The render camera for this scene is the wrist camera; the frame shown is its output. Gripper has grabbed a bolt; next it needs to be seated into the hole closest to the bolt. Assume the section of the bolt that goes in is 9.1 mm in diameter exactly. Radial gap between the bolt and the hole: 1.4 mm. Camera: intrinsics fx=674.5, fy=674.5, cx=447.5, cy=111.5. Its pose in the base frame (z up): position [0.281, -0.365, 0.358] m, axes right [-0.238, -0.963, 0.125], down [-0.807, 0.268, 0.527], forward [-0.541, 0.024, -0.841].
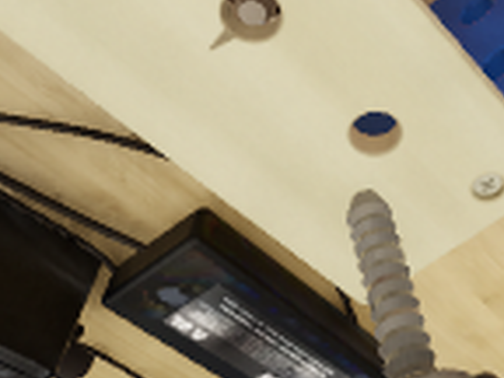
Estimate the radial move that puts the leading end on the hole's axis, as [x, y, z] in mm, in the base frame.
[-3.9, -2.2, 0.0]

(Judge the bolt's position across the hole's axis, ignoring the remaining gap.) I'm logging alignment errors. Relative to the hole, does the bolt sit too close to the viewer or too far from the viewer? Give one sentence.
It sits too close to the viewer.

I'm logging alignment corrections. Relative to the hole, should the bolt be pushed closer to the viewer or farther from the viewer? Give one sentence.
It should be pushed farther from the viewer.

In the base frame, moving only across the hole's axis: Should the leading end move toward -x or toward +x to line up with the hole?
-x

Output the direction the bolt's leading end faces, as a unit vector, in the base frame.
[0.27, 0.12, -0.95]

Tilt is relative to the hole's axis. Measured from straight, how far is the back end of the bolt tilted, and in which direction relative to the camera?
14°, away from the camera
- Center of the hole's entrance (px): [375, 134]
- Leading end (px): [364, 198]
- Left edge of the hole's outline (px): [349, 135]
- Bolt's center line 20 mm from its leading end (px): [387, 283]
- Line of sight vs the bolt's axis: 53°
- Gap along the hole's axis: 27.9 mm
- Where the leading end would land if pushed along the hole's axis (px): [361, 123]
